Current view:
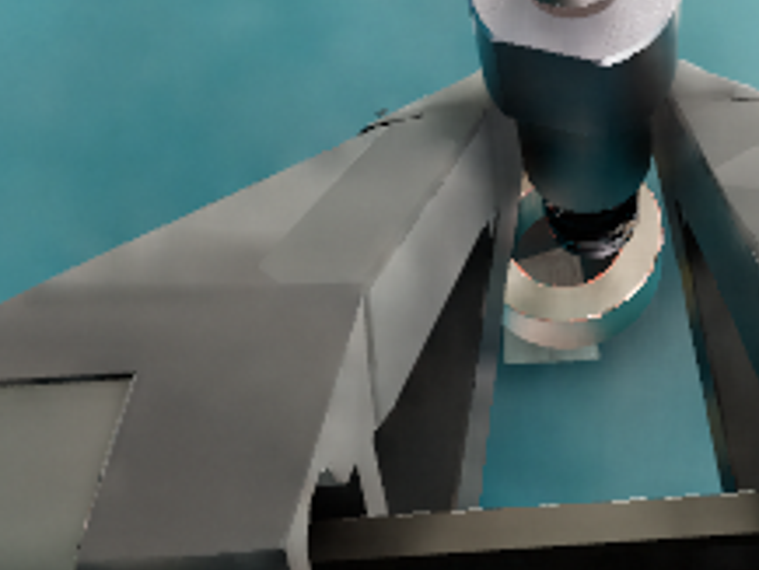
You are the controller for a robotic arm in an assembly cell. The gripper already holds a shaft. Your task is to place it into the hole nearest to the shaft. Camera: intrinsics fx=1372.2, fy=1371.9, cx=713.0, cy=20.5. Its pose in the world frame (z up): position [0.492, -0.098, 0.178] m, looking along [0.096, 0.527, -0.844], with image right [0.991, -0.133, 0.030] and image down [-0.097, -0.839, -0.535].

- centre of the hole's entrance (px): [566, 230]
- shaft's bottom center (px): [593, 220]
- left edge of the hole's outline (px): [507, 239]
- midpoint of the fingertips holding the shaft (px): [585, 95]
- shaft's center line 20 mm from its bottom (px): [588, 149]
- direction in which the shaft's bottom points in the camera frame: [-0.04, 0.53, 0.84]
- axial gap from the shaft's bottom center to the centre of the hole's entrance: 6.0 mm
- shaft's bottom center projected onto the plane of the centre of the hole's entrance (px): [595, 239]

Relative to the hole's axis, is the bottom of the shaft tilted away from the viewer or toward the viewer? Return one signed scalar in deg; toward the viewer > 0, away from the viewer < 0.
0

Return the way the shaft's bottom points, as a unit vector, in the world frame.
[-0.01, 0.00, -1.00]

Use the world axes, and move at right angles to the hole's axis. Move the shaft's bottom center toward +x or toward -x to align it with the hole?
-x

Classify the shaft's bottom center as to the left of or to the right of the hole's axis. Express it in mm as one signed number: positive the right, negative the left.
3.7

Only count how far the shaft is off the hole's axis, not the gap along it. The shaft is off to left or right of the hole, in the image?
Right

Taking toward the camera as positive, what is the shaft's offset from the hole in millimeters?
1.8 mm

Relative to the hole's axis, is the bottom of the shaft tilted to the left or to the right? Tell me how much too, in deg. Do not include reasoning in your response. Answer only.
1 deg left

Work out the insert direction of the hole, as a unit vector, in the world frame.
[0.00, 0.00, -1.00]

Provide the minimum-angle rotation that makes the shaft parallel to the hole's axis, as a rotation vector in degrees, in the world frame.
[0, -1, 0]
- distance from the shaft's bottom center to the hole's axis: 4.1 mm
